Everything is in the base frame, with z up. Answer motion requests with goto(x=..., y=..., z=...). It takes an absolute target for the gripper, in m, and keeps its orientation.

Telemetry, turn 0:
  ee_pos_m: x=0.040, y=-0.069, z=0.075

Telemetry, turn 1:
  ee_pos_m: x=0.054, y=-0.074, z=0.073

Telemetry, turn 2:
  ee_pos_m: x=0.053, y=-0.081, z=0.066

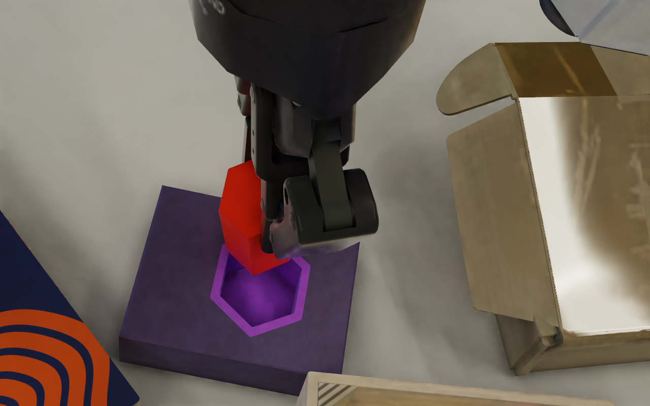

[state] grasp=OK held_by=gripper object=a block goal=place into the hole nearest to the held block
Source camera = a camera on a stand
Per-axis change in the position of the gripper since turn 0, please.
x=0.013, y=-0.012, z=-0.009
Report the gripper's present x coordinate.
0.053
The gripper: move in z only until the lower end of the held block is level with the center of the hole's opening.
goto(x=0.053, y=-0.081, z=0.056)
